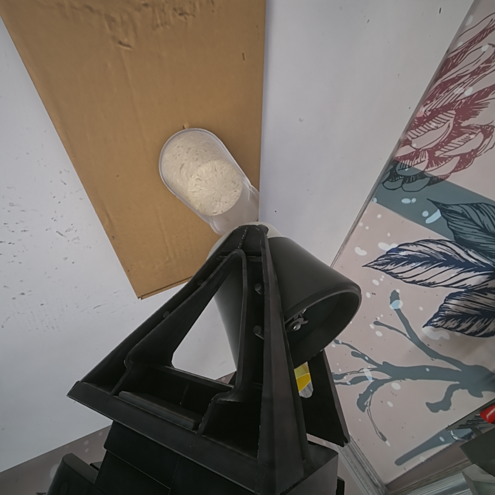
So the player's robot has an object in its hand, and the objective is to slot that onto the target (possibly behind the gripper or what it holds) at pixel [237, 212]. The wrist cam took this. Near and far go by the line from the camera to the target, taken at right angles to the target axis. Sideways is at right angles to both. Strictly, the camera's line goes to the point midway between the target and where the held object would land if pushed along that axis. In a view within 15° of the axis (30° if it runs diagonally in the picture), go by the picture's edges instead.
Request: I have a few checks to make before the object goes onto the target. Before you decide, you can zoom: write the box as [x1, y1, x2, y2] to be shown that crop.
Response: [110, 150, 340, 380]
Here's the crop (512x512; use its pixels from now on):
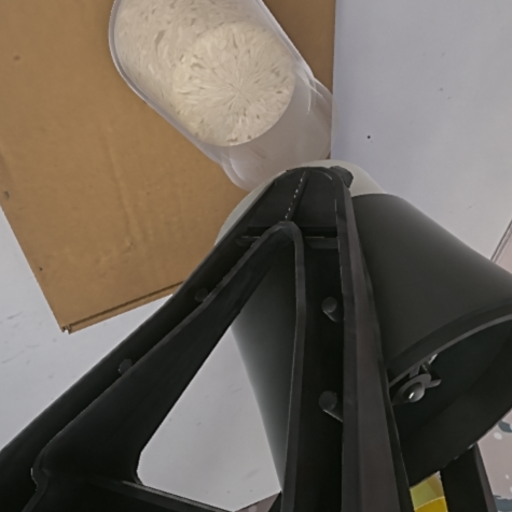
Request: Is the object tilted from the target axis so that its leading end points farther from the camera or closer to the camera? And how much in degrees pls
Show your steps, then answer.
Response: If it were straight, the object would be seen about 51° from end-on
It's seen about 52° from end-on
Its rear end leans 52 - 51 = 1° farther from the camera, so its leading end points closer to the camera
So: 1° closer
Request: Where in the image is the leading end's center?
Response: (298, 237)
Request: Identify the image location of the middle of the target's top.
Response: (282, 139)
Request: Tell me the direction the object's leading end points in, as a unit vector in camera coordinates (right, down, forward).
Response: [-0.48, -0.61, 0.64]
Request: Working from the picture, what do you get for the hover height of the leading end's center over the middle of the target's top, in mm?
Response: 38.9
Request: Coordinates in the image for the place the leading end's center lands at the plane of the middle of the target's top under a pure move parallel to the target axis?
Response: (236, 156)
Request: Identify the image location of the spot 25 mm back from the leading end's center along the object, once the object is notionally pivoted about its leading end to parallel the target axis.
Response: (351, 306)
